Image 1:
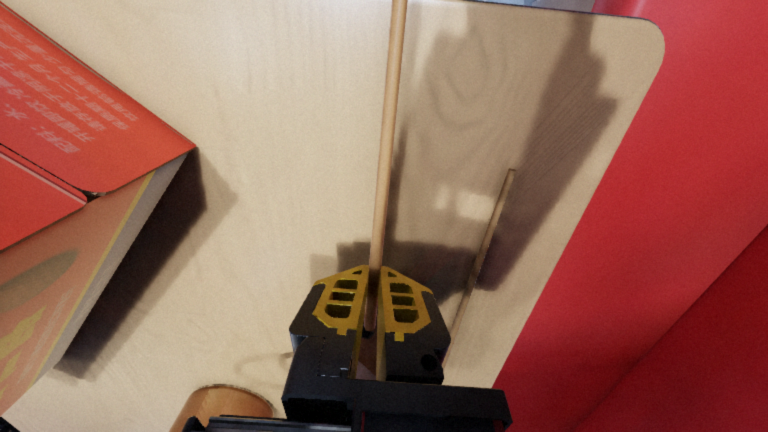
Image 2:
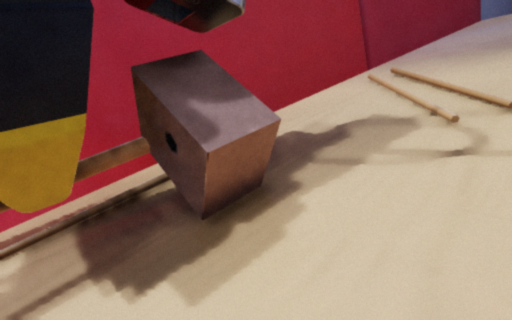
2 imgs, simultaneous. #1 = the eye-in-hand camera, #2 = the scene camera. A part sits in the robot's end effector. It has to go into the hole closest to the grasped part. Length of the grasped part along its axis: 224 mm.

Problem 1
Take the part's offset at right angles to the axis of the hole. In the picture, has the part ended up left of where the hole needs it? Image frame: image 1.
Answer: No
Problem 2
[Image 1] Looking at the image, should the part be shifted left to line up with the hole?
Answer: Yes
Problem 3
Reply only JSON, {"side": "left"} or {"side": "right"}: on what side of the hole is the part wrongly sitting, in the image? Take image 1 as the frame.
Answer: {"side": "right"}
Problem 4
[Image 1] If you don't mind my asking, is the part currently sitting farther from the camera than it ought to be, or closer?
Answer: closer
